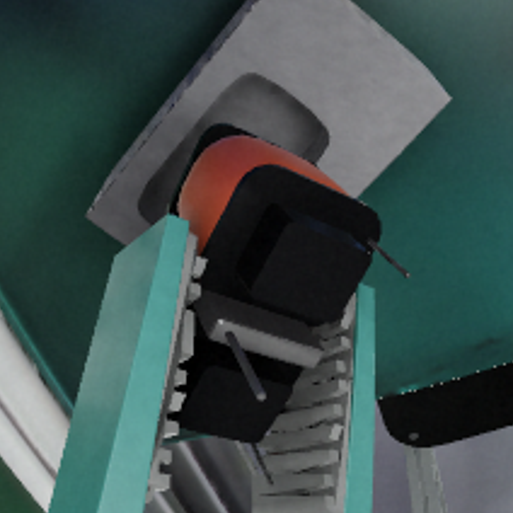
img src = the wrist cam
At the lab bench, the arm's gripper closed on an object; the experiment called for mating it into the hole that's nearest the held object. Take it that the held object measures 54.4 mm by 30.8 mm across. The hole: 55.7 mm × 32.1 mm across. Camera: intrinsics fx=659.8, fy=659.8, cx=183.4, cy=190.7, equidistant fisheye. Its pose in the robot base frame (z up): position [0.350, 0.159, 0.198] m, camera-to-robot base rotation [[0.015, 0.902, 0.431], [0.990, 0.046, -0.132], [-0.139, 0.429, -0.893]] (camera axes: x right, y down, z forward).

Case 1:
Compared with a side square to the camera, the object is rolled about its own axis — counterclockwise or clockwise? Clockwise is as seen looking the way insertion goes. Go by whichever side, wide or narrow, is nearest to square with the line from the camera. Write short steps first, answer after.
Across its leading end, its midline runs from (164, 347) to (271, 142)
Square to the camera, that would run from (112, 312) to (318, 187)
So it's rolled about 35° counterclockwise
Final answer: counterclockwise
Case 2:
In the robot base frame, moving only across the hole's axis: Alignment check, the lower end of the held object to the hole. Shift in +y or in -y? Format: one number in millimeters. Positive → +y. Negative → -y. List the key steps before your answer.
Move right ≈ 0.1 mm, along [0.15, 0.99, 0.00]
Move away from the camera ≈ 0.1 mm, along [0.99, -0.15, 0.00]
y: 0.1 × 0.99 + 0.1 × -0.15 = 0.1 mm
Final answer: 0.1
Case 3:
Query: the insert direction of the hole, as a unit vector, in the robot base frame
[0.00, 0.00, -1.00]
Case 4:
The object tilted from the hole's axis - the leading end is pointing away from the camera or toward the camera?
away
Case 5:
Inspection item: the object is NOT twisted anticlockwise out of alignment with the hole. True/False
False
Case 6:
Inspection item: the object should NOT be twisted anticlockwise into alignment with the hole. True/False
True
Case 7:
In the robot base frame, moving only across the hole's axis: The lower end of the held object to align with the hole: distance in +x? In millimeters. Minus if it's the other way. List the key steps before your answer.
Move right ≈ 0.1 mm, along [0.15, 0.99, 0.00]
Move away from the camera ≈ 0.1 mm, along [0.99, -0.15, 0.00]
x: 0.1 × 0.15 + 0.1 × 0.99 = 0.1 mm
Final answer: 0.1
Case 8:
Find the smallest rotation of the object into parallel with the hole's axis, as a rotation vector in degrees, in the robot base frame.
[20, 5, 0]
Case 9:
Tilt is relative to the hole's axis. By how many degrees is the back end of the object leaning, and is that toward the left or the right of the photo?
19°, toward the right.
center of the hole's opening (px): (230, 173)
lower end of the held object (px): (215, 250)
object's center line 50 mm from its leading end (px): (298, 386)
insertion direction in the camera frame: [0.14, -0.43, 0.89]
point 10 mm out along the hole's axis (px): (227, 189)
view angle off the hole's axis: 24°
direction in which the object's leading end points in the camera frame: [-0.21, -0.34, 0.92]
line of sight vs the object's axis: 29°
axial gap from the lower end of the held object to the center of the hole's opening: 41.2 mm
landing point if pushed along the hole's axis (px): (230, 173)
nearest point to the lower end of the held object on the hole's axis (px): (215, 251)
